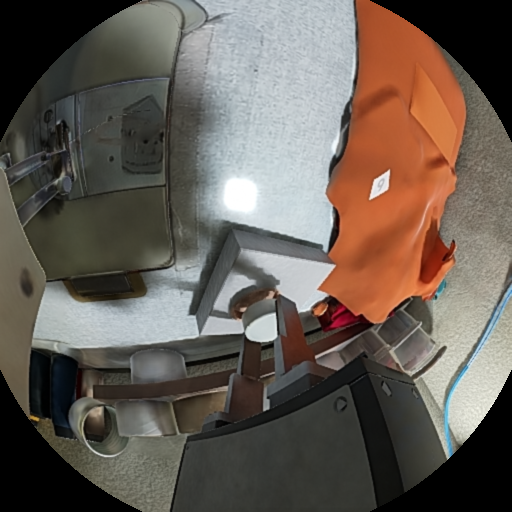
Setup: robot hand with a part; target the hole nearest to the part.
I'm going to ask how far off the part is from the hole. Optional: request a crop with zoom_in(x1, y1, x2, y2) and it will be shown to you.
zoom_in(220, 260, 320, 360)
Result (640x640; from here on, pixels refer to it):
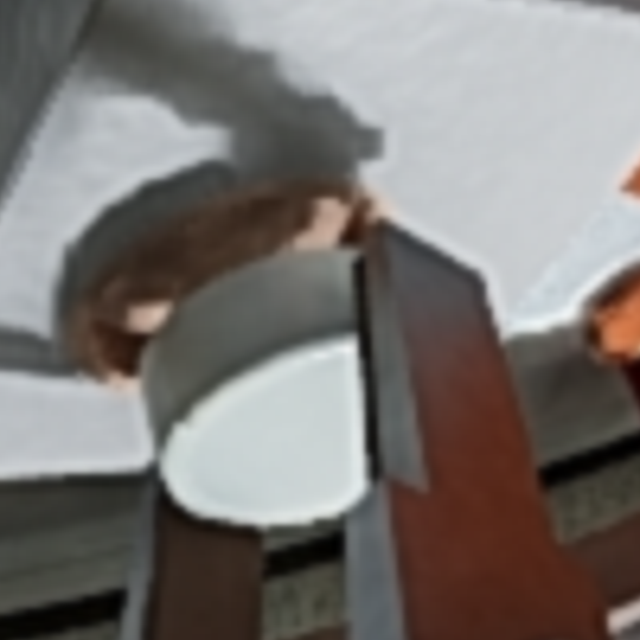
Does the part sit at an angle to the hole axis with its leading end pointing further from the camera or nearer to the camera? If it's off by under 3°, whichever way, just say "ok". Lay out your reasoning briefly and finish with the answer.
If it were straight, the part would be seen about 62° from end-on
It's seen about 54° from end-on
Its tail end leans 62 - 54 = 8° nearer to the camera, so its leading end points further from the camera
=> Further
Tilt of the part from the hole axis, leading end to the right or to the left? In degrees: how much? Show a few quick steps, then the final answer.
Leading end at [288, 347]
10 mm back along its center line: [308, 406]
If it were straight, that would be at [316, 408]
The difference has a component of 6.2 px to the left
At about 7.71 px/mm, that's 6.2 / 7.71 = 0.8 mm
Its tail end leans asin(0.8 / 10) = 5° that way, so its leading end points to the right
=> 5° right
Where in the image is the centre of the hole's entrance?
[238, 296]
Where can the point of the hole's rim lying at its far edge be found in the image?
[267, 360]
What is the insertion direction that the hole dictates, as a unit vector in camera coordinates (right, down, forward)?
[-0.34, -0.63, 0.70]
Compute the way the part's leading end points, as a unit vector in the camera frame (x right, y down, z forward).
[-0.23, -0.56, 0.80]
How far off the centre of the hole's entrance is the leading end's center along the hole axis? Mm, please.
11.5 mm
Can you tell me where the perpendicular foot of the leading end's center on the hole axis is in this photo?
[267, 362]
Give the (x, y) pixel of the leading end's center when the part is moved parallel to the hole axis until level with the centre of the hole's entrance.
[258, 282]
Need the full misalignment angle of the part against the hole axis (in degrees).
10
